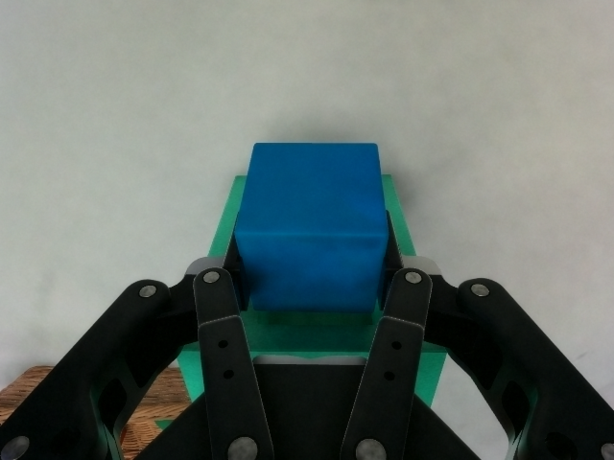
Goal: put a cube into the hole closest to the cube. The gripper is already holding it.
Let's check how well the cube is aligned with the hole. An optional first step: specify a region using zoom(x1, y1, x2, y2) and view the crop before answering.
zoom(130, 120, 400, 390)
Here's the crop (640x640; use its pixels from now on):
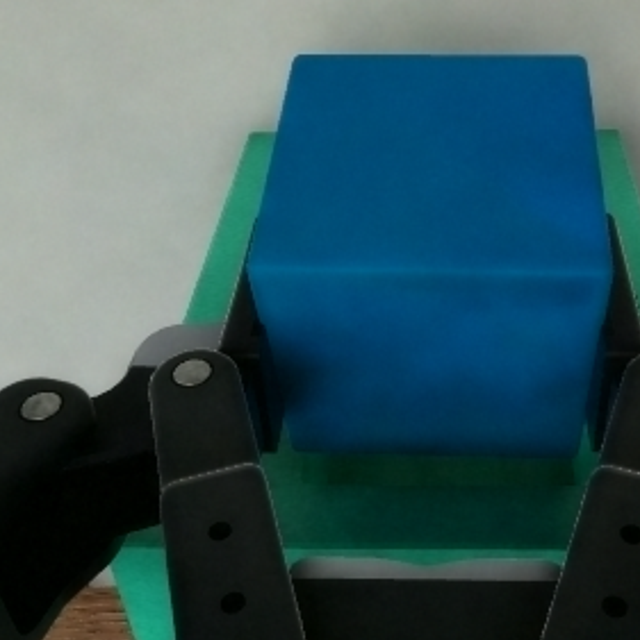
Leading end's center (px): (438,344)
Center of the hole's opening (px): (450,380)
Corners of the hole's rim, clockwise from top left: (329,297), (571,296), (604,485), (299,484)
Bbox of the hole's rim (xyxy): [299, 296, 604, 485]
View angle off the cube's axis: 37 deg
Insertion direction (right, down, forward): [0.02, 0.81, 0.59]
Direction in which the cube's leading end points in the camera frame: [0.03, 0.67, 0.74]
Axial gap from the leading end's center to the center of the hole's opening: 9.3 mm
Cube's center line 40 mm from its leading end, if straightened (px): (436,162)
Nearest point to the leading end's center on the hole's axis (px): (450,344)
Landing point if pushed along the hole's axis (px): (438,380)
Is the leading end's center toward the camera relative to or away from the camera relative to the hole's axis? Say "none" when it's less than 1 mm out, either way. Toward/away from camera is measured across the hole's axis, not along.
none
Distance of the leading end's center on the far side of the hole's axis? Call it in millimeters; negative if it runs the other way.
0.0
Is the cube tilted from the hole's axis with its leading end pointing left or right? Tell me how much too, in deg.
0 deg
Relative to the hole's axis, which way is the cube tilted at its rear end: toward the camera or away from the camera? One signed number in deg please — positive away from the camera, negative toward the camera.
-12
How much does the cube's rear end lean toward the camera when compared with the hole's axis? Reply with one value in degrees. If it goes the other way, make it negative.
12
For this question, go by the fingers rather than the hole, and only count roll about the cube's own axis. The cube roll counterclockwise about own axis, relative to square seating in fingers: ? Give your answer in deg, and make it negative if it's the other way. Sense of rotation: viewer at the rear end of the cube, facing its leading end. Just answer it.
-1
